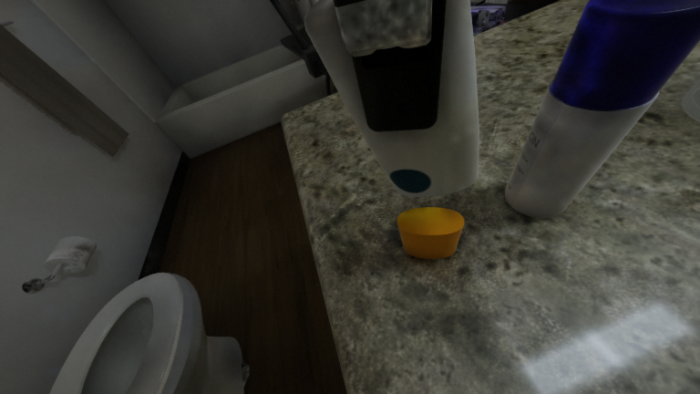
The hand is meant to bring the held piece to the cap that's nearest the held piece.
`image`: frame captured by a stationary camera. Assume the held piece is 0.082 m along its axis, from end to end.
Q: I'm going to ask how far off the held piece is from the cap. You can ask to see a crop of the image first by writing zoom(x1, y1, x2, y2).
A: zoom(350, 110, 520, 280)
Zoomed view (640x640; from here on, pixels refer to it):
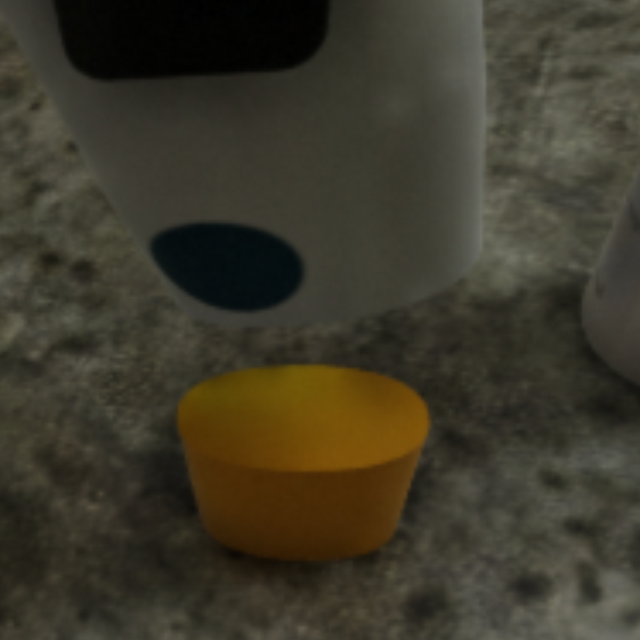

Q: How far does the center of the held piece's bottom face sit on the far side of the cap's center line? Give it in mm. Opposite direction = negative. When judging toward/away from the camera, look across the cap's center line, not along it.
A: 0.6
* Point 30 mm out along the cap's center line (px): [300, 294]
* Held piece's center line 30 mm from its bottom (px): [258, 86]

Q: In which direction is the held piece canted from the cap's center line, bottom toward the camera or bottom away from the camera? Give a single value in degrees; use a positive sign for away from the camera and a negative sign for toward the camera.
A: 4

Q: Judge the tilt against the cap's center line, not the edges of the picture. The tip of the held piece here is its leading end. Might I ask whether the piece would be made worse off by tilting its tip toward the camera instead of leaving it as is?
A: No

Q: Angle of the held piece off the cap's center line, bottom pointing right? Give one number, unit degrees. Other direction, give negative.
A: 12

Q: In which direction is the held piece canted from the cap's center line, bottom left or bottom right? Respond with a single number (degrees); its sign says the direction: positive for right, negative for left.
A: 12
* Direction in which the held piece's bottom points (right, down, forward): [0.45, 0.57, 0.69]
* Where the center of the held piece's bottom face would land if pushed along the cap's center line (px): [307, 413]
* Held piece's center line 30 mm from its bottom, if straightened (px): [322, 65]
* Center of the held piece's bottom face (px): [314, 261]
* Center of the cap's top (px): [297, 416]
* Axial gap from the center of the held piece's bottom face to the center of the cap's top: 35.9 mm
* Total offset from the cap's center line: 1.6 mm
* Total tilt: 13 degrees
